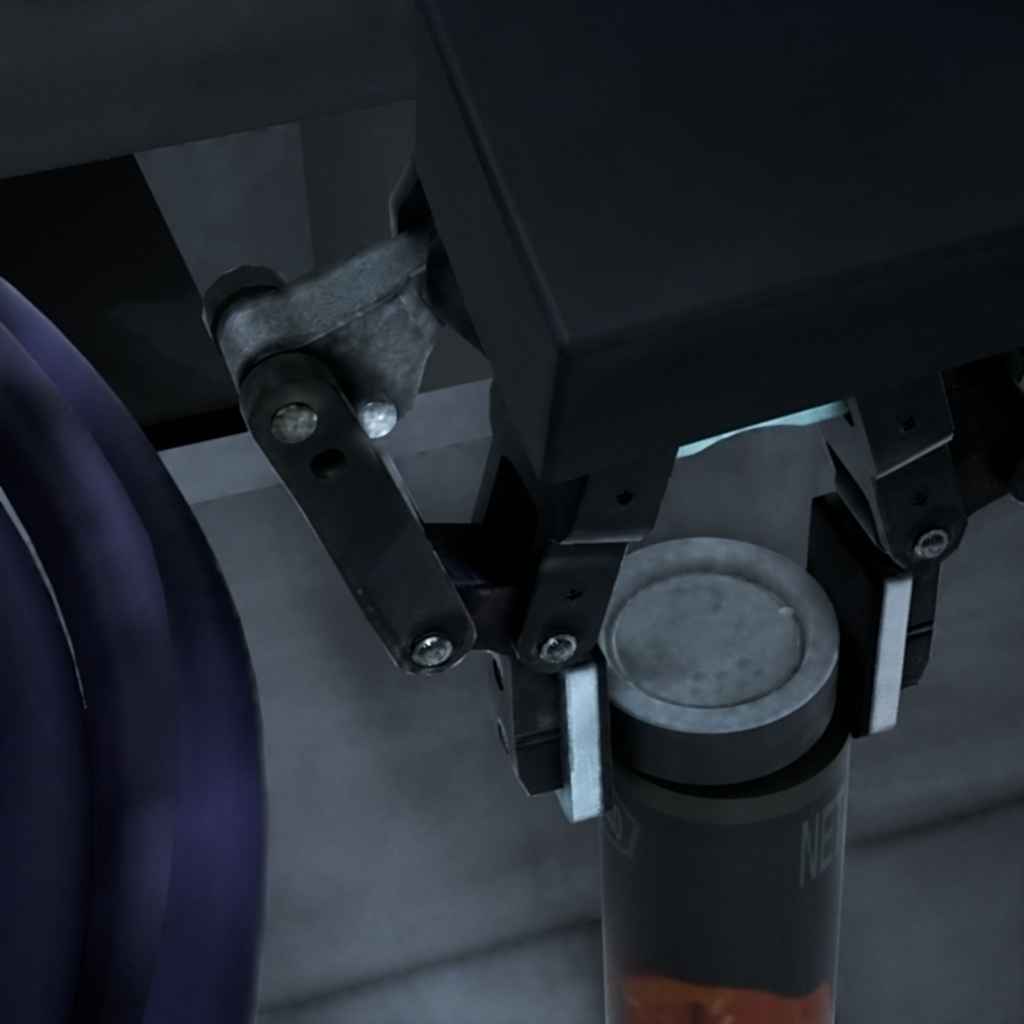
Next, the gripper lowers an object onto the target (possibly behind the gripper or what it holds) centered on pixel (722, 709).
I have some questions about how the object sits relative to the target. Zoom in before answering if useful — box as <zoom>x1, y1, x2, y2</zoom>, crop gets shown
<zoom>430, 504, 950, 1024</zoom>
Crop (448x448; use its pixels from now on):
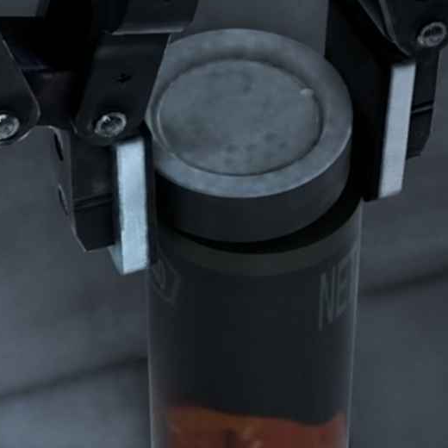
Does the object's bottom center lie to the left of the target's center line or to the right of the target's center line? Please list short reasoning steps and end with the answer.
Bottom at (237, 155), target at (252, 177)
Gap along the axis ≈ 5.8 mm
Pushed straight on, it lands at (236, 179)
Its miss has a component of 15.3 px to the left
Scale that way ≈ 5.47 px/mm
Offset = 15.3 / 5.47 = 2.8 mm
So: Left
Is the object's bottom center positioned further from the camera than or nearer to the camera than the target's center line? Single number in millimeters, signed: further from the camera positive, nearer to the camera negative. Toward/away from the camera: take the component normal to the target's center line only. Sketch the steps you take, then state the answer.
Bottom at (237, 155), target at (252, 177)
Gap along the axis ≈ 5.8 mm
Pushed straight on, it lands at (236, 179)
Its miss has a component of 2.6 px nearer to the camera
Scale that way ≈ 3.65 px/mm
Offset = 2.6 / 3.65 = 0.7 mm
So: -0.7
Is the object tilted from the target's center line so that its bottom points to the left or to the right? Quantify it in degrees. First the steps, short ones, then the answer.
Bottom at (237, 155)
10 mm back along its center line: (237, 118)
If it were straight, that would be at (238, 113)
The difference has a component of 0.0 px to the right
At about 5.63 px/mm, that's 0.0 / 5.63 = 0.0 mm
Its back end leans asin(0.0 / 10) = 0° that way
So: 0 deg
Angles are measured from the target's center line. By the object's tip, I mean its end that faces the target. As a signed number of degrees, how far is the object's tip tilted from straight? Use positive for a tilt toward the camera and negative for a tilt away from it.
-7°
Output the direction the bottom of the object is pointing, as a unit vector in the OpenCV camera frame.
[0.05, 0.72, 0.69]
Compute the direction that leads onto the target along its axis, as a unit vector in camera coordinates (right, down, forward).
[0.04, 0.80, 0.60]
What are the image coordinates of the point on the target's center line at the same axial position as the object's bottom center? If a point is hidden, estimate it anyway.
(252, 153)
